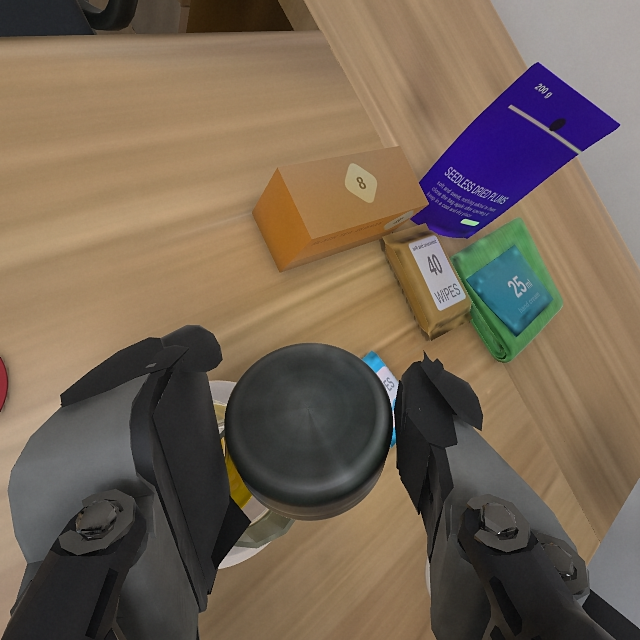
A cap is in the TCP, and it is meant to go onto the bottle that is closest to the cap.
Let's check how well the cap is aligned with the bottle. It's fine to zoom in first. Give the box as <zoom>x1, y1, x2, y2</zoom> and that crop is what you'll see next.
<zoom>160, 310, 460, 610</zoom>
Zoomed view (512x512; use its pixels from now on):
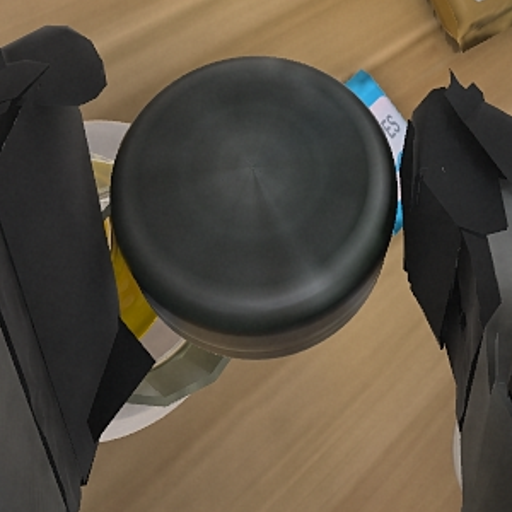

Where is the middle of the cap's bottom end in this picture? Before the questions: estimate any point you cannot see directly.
(257, 219)

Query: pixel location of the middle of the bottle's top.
(163, 291)

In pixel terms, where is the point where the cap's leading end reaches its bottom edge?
(231, 359)

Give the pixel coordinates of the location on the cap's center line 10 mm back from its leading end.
(255, 194)

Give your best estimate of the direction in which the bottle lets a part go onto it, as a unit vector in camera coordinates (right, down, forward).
[-0.43, 0.25, 0.86]

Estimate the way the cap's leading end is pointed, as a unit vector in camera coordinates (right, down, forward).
[0.02, 0.61, 0.79]

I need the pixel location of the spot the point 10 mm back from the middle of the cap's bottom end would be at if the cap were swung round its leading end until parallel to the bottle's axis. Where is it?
(285, 219)

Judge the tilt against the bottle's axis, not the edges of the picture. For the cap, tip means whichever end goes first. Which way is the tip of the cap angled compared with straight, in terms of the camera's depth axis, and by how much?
Away from the camera, 29.8°

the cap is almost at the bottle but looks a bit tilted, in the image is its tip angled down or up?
its tip is angled down.

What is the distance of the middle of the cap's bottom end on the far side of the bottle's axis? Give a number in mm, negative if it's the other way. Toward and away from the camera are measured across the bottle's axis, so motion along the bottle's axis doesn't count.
7.9

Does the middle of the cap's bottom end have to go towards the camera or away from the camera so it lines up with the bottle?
towards
